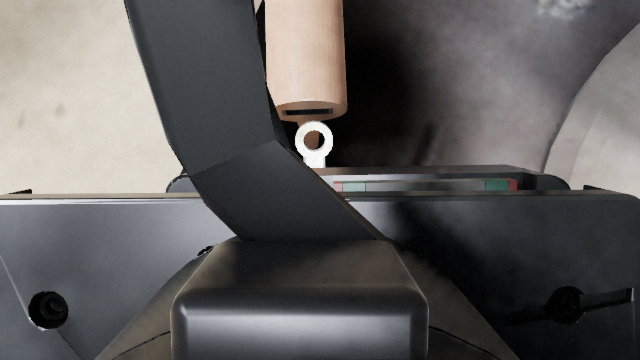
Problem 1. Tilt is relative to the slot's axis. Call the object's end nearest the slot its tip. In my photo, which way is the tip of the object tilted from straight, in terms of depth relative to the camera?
Toward the camera
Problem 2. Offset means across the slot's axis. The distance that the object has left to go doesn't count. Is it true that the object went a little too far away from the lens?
Yes
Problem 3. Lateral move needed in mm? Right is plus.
-1.9 mm
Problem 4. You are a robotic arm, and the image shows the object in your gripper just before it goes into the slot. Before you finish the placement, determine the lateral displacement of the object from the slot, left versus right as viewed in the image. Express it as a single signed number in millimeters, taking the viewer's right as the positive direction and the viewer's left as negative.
+1.9 mm
